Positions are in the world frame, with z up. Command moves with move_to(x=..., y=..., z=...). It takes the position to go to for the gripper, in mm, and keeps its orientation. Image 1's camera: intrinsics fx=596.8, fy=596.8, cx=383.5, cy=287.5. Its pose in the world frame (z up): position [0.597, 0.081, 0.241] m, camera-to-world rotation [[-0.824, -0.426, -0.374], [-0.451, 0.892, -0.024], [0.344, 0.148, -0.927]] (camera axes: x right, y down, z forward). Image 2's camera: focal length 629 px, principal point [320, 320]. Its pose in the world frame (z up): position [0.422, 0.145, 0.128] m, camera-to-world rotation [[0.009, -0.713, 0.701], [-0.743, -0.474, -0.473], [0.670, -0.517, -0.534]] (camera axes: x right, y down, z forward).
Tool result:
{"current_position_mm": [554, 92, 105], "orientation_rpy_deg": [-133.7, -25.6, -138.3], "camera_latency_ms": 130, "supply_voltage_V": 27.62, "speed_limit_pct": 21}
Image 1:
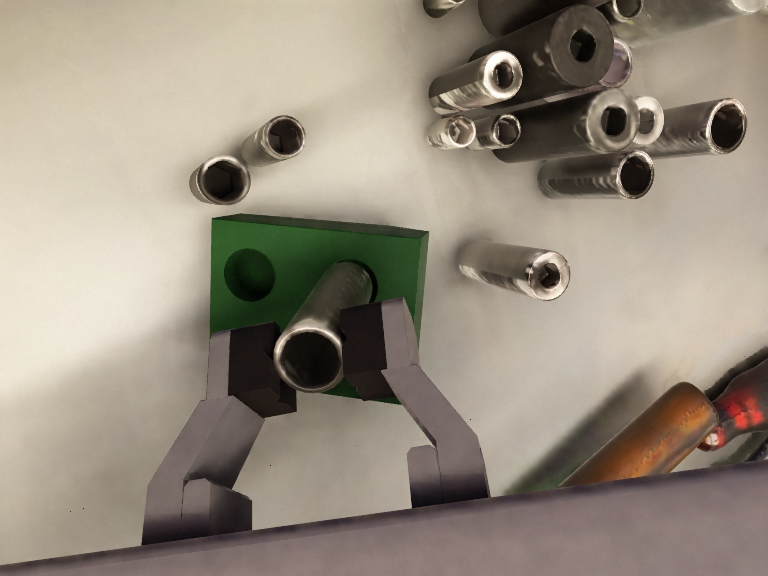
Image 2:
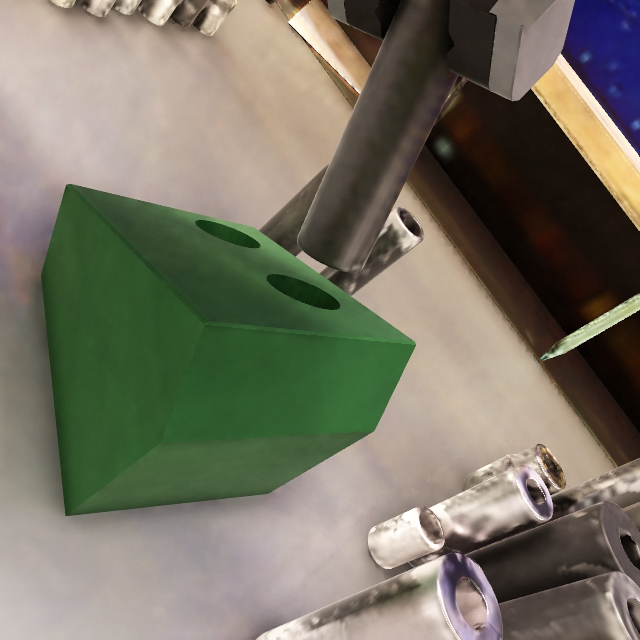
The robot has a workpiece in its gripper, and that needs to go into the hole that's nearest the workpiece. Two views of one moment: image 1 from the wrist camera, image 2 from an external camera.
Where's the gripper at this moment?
[554, 92, 105]
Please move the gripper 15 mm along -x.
move_to(x=539, y=92, z=105)
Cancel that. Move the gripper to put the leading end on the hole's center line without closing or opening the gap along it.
move_to(x=554, y=94, z=104)
